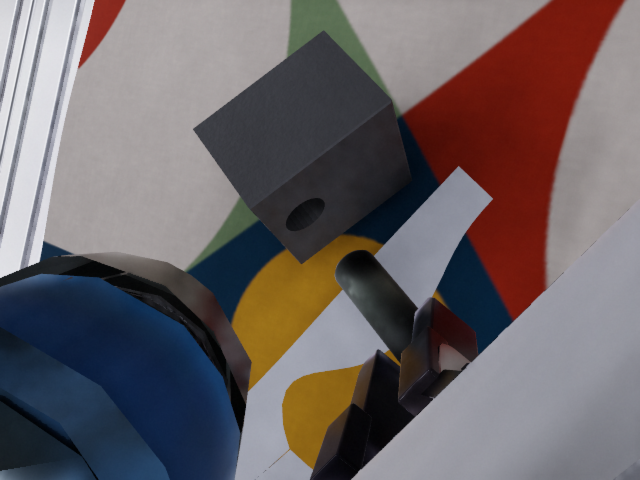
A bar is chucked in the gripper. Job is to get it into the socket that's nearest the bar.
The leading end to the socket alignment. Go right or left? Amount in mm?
2 mm left
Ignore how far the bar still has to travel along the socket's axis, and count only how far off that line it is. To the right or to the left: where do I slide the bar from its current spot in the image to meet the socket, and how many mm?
To the left, 2 mm
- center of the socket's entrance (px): [305, 214]
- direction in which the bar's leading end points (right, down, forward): [-0.53, -0.67, 0.52]
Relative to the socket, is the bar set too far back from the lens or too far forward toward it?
Too far back from the lens, 2 mm.
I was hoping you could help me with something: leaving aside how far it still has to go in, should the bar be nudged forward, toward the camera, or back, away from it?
forward
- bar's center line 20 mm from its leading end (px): [381, 301]
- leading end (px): [347, 259]
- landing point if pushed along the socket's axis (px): [311, 213]
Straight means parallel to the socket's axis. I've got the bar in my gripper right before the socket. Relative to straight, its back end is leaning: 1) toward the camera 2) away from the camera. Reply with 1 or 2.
1
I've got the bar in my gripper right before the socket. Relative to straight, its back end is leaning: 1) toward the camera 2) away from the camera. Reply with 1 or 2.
1
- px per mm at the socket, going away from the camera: 1.3
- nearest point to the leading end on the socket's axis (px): [341, 261]
